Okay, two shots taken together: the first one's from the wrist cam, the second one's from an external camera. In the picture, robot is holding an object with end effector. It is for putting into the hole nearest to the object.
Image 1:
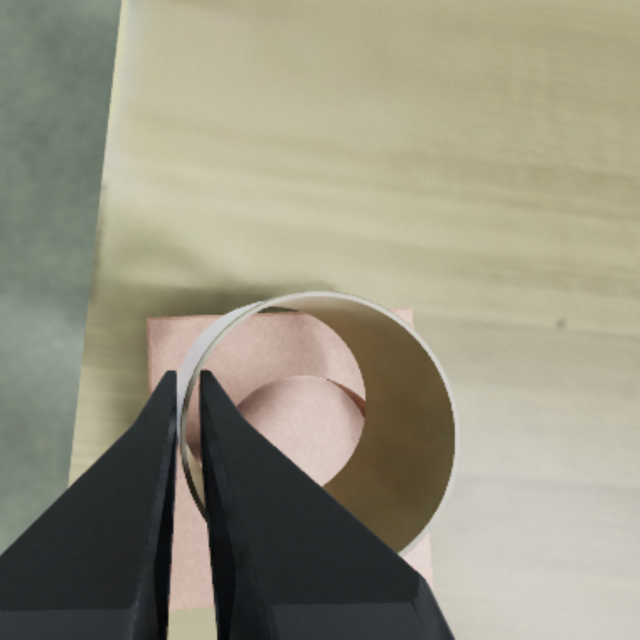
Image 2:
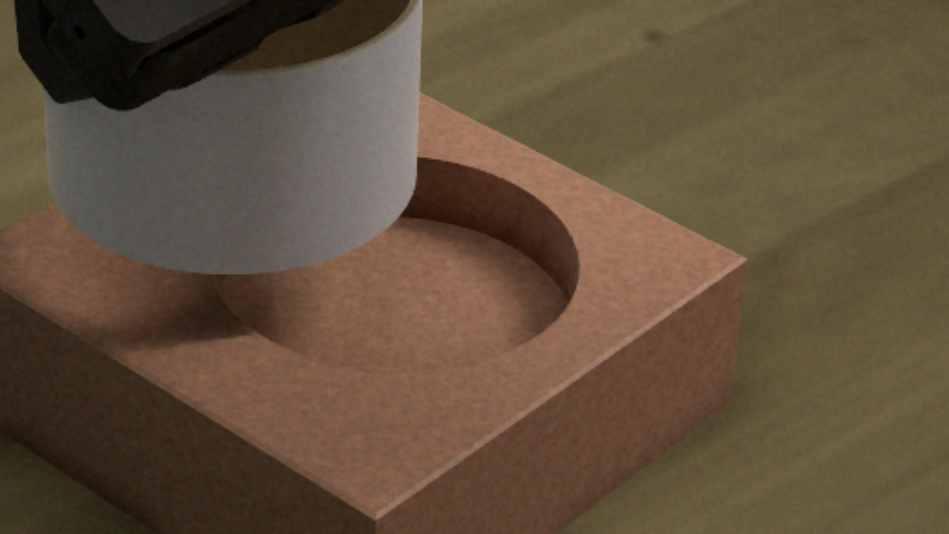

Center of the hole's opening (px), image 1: (304, 468)
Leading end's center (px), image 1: (273, 401)
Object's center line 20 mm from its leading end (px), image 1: (289, 412)
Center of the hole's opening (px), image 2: (394, 257)
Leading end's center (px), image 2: (233, 169)
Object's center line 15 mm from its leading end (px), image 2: (232, 110)
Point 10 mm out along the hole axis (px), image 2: (396, 220)
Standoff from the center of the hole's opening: 0.0157 m
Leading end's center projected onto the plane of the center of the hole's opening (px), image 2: (233, 228)
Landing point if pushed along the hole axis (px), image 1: (263, 394)

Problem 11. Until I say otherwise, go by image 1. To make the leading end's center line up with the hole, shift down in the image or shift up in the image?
Down

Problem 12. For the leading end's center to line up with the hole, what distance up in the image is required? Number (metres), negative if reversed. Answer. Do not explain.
-0.0322

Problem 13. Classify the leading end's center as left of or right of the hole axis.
Left

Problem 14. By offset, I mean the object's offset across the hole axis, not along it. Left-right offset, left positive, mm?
18.1 mm
